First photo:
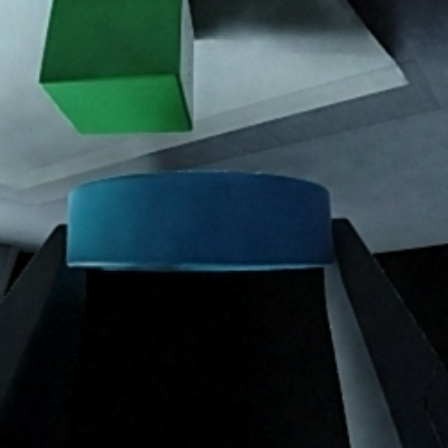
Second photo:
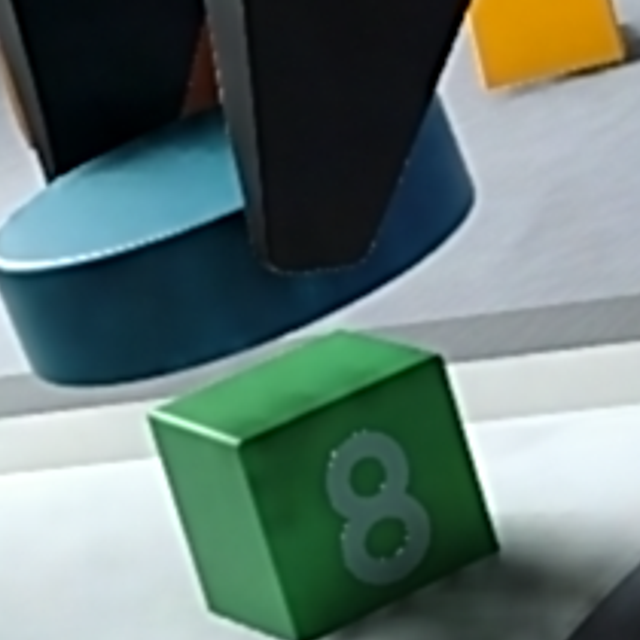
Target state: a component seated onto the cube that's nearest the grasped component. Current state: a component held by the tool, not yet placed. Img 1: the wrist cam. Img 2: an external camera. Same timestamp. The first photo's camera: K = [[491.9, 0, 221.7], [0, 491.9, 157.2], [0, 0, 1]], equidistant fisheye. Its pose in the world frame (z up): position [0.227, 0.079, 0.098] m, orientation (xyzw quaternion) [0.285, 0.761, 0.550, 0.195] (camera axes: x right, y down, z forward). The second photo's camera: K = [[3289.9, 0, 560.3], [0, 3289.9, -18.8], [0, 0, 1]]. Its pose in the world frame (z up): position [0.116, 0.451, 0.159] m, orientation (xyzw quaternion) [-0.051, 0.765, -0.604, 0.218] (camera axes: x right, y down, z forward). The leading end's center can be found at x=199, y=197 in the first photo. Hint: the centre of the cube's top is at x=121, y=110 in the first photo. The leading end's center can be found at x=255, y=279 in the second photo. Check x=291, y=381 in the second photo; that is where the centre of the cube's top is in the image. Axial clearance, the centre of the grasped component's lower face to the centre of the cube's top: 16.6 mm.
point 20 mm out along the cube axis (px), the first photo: x=116, y=207
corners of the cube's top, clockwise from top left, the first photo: x=34, y=84, x=180, y=75, x=194, y=133, x=78, y=137
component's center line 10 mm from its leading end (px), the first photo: x=199, y=247
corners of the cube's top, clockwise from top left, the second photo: x=139, y=411, x=341, y=324, x=447, y=350, x=235, y=445
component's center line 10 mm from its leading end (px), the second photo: x=222, y=196
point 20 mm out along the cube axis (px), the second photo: x=240, y=218
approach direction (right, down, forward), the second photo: [0.27, 0.95, 0.18]
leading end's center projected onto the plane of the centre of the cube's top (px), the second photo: x=299, y=421
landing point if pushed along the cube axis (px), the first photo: x=199, y=120

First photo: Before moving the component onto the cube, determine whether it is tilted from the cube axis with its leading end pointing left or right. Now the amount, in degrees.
1 degree left

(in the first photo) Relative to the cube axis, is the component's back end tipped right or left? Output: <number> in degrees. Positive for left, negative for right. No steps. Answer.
-1

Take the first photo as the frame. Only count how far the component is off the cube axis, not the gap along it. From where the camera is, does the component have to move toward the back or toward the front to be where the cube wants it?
front

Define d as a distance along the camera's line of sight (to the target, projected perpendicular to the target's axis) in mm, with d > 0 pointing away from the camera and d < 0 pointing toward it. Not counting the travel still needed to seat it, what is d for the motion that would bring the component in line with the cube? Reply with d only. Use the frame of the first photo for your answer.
-3.8

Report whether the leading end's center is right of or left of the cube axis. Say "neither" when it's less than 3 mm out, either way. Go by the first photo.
right

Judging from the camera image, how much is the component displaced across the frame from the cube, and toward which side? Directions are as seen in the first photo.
16.1 mm toward the right

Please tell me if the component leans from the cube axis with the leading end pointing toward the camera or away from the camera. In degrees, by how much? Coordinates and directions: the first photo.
5 degrees toward

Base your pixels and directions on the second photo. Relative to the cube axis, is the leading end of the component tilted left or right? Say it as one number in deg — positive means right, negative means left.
4

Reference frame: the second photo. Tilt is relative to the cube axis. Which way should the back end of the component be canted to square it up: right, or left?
It should be canted right.
